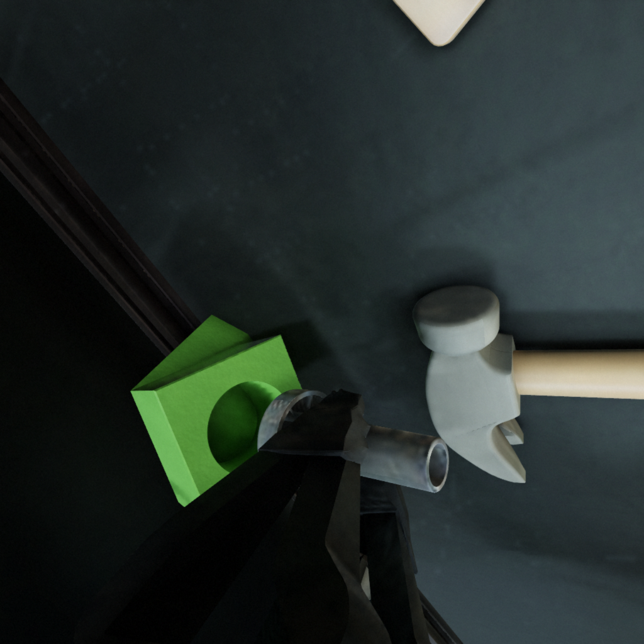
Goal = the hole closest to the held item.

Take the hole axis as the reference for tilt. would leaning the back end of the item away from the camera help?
no
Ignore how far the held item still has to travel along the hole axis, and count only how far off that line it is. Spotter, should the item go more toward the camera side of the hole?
Yes
